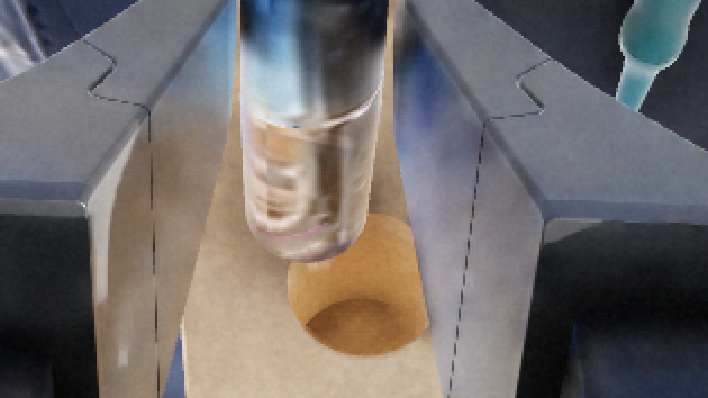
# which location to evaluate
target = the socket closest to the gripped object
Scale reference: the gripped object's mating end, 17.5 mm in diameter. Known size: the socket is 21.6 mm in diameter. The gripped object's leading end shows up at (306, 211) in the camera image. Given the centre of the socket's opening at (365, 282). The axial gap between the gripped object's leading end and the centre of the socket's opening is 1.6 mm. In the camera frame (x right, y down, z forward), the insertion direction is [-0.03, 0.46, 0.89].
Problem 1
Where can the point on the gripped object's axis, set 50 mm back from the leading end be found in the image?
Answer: (313, 23)

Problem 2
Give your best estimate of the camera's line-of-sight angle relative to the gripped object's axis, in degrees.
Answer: 26°

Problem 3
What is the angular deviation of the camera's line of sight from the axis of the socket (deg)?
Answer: 23°

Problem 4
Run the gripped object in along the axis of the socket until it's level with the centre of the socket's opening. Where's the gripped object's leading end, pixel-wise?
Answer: (306, 216)

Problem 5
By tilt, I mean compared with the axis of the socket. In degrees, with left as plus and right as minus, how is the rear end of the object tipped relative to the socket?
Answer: -2°

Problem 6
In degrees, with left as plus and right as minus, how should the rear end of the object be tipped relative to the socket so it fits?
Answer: +2°

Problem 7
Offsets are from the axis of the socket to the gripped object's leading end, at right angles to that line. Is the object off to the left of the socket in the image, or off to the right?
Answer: It's off to the left.

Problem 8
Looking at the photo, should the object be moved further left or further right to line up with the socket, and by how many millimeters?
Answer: Further right, 8 mm

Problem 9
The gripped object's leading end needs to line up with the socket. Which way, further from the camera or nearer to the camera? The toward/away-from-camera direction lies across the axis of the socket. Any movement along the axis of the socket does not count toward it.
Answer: Nearer

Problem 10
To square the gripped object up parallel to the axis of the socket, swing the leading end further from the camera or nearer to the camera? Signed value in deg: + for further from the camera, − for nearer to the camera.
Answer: 0

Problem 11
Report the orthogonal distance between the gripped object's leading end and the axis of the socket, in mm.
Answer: 13 mm
